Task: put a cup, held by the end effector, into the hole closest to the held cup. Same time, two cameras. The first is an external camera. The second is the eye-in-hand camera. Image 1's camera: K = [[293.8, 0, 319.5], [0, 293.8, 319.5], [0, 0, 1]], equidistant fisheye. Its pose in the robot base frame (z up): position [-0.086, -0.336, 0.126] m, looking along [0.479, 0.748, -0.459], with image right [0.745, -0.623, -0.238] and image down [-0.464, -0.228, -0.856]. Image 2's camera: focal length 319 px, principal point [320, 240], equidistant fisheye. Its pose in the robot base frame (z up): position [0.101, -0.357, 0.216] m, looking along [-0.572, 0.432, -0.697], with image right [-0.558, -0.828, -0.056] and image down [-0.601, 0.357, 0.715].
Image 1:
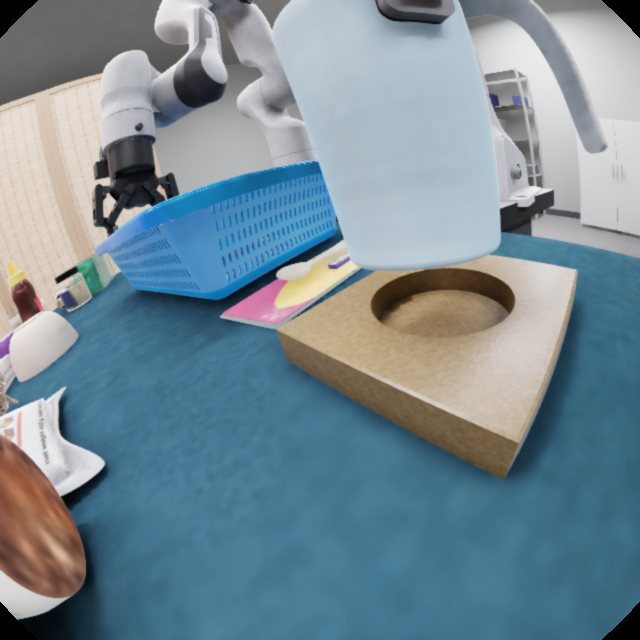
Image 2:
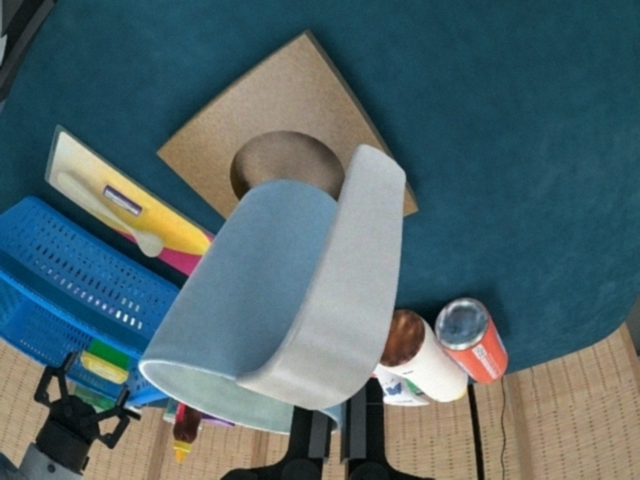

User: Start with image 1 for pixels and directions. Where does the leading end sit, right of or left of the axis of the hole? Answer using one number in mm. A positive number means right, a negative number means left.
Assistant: -5.9
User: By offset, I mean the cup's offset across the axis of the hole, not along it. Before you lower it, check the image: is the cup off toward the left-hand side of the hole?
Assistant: Yes
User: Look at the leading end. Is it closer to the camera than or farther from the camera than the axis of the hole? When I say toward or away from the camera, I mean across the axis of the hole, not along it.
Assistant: Closer
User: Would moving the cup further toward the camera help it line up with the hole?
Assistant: No
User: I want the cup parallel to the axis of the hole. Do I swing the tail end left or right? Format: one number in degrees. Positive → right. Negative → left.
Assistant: +2
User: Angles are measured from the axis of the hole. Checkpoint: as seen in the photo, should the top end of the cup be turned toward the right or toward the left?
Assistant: right
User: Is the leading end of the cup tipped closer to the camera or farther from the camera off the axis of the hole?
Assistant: Closer
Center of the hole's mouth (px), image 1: [442, 295]
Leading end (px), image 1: [425, 250]
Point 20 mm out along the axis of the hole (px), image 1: [439, 255]
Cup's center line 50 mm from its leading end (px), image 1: [401, 131]
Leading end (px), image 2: [292, 224]
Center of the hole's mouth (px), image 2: [286, 183]
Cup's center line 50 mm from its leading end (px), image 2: [269, 297]
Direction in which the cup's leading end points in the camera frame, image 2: [0.16, -0.70, 0.70]
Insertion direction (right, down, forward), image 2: [0.06, -0.71, 0.70]
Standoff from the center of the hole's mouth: 26.0 mm
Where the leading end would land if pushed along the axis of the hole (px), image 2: [297, 195]
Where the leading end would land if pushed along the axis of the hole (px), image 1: [430, 305]
